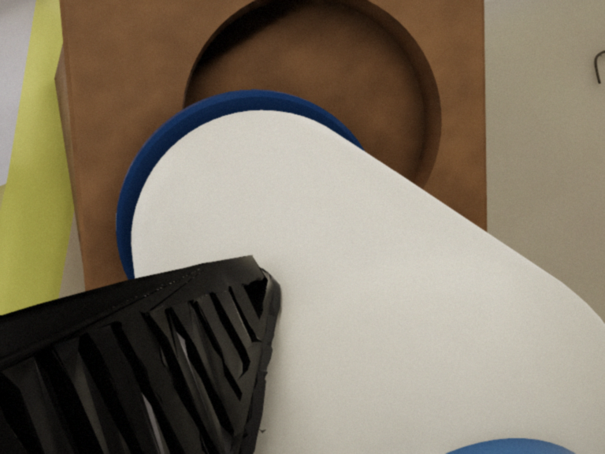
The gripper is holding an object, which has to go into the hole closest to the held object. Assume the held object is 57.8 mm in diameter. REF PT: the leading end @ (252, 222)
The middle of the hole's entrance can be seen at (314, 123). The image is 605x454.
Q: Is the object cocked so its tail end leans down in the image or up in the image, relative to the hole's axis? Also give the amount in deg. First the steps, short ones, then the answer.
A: Leading end at (252, 222)
50 mm back along its center line: (314, 324)
If it were straight, that would be at (275, 260)
The difference has a component of 67.1 px down in the image
At about 6.45 px/mm, that's 67.1 / 6.45 = 10.4 mm
Its tail end leans asin(10.4 / 50) = 12° that way, so its leading end points up in the image
So: 12 degrees down
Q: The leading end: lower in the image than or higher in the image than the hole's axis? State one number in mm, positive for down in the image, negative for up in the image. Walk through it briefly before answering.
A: Leading end at (252, 222), hole at (314, 123)
Gap along the axis ≈ 11.8 mm
Pushed straight in, it lands at (248, 216)
Its miss has a component of 92.3 px down in the image
Scale that way ≈ 4.26 px/mm
Offset = 92.3 / 4.26 = 21.7 mm
So: 21.7
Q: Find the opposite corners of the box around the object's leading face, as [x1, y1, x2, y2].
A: [116, 90, 375, 340]
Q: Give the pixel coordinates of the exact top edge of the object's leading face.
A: (256, 88)
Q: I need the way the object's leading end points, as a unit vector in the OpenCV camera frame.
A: [-0.26, -0.32, 0.91]
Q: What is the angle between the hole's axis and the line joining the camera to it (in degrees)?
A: 9
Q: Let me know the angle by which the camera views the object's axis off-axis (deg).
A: 22
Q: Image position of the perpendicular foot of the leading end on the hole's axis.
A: (323, 122)
